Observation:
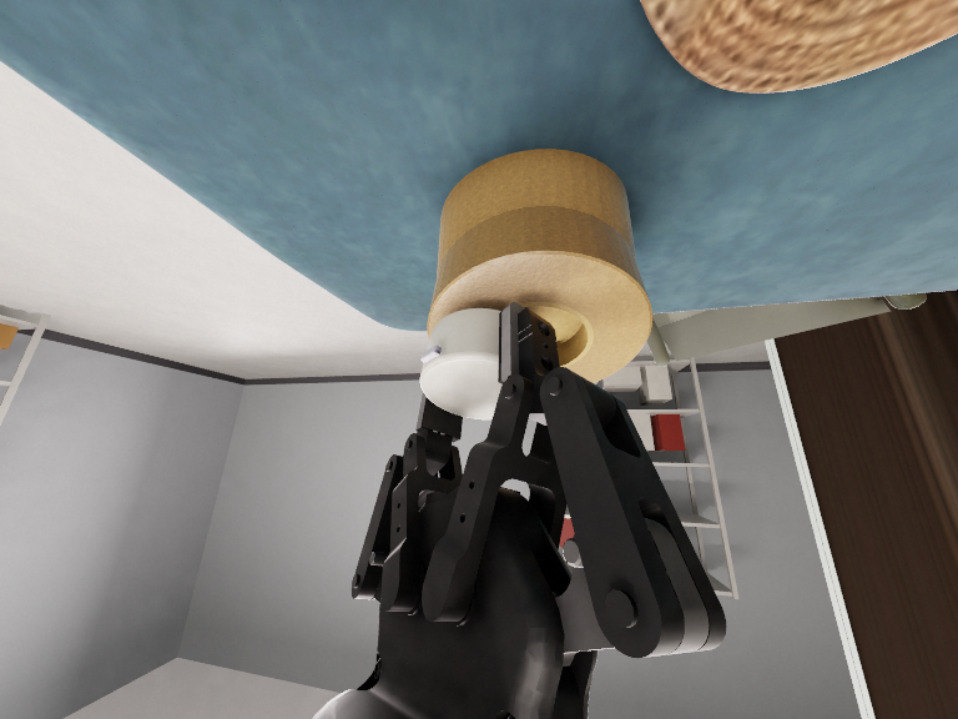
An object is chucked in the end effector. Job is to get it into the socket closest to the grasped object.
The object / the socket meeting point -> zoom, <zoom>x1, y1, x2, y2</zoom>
<zoom>290, 150, 680, 540</zoom>
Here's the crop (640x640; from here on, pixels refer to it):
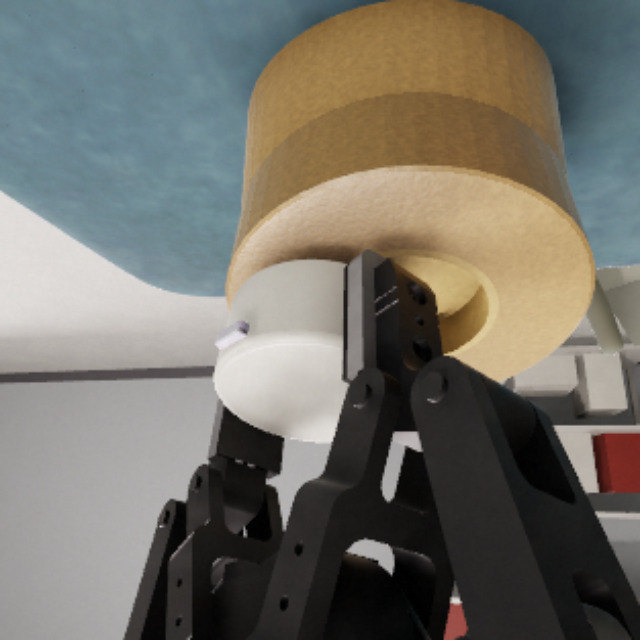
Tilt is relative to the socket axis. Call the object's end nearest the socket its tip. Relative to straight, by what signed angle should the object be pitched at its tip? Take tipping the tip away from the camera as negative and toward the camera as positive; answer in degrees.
+2°
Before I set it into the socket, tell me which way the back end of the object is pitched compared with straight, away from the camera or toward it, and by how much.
Toward the camera by 2°
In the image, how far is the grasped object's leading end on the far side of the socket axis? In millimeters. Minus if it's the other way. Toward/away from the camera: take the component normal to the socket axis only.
-9.4
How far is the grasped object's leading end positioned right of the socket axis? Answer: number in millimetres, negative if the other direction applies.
-25.4
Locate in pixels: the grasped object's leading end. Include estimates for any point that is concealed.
(319, 324)
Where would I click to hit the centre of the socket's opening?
(400, 316)
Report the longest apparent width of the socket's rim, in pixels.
173 px
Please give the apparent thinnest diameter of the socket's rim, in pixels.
106 px
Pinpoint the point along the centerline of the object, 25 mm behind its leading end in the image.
(311, 393)
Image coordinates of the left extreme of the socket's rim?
(316, 315)
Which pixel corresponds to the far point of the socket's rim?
(395, 362)
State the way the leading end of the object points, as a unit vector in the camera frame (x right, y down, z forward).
[0.10, -0.79, 0.60]
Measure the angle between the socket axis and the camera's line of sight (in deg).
52°
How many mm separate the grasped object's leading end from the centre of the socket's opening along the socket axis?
10.6 mm
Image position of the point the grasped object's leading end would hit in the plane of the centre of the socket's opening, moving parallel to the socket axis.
(321, 297)
